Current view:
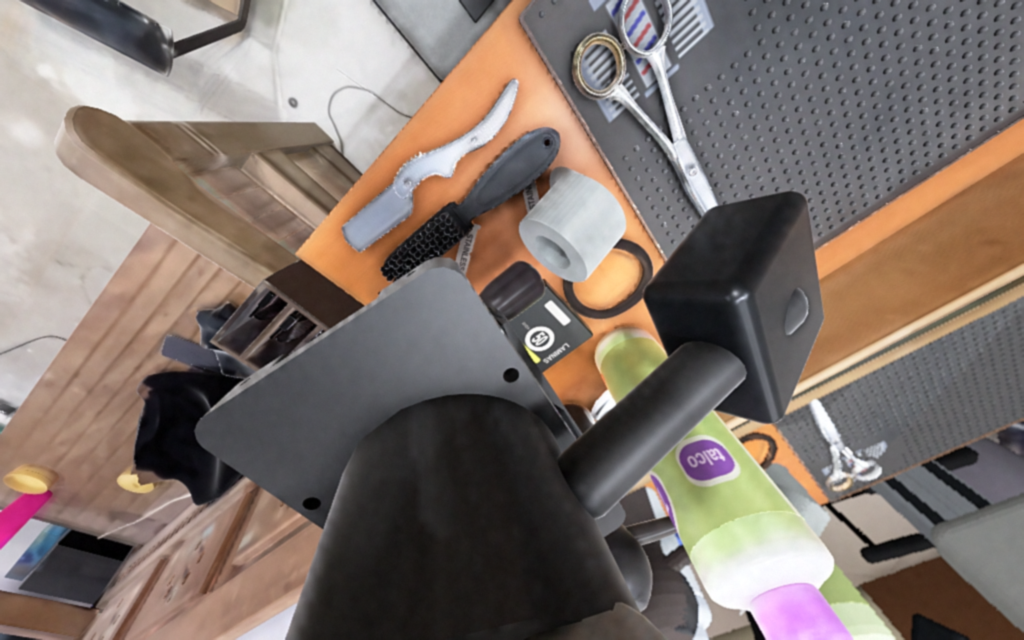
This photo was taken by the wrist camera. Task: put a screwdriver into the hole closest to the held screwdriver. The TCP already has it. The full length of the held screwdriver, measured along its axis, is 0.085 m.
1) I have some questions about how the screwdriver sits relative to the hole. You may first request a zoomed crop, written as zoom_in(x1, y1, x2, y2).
zoom_in(470, 210, 600, 340)
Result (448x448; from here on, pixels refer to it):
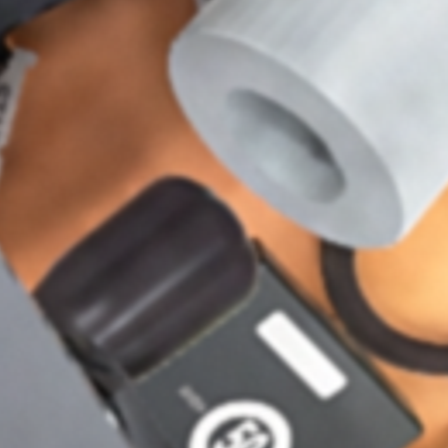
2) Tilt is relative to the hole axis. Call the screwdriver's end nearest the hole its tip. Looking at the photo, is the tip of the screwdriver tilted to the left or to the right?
To the right.
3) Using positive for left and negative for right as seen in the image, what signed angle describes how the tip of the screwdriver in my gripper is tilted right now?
-11°
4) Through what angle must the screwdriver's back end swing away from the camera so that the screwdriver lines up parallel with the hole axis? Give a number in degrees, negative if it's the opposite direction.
2
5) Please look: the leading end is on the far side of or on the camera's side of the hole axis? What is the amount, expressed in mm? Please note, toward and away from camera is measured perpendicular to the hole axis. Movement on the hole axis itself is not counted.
0.4 mm to the camera's side
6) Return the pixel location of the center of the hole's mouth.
[282, 147]
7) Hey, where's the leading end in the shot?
[224, 222]
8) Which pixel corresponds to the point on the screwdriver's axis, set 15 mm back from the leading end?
[154, 277]
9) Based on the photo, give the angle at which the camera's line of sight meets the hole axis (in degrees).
67
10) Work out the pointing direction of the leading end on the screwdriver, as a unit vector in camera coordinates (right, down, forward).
[0.76, -0.61, 0.21]
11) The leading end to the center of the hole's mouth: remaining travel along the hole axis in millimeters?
16.5 mm
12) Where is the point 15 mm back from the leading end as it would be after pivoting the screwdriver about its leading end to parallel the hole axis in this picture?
[166, 290]
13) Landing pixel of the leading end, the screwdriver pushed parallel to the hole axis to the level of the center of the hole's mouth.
[286, 150]
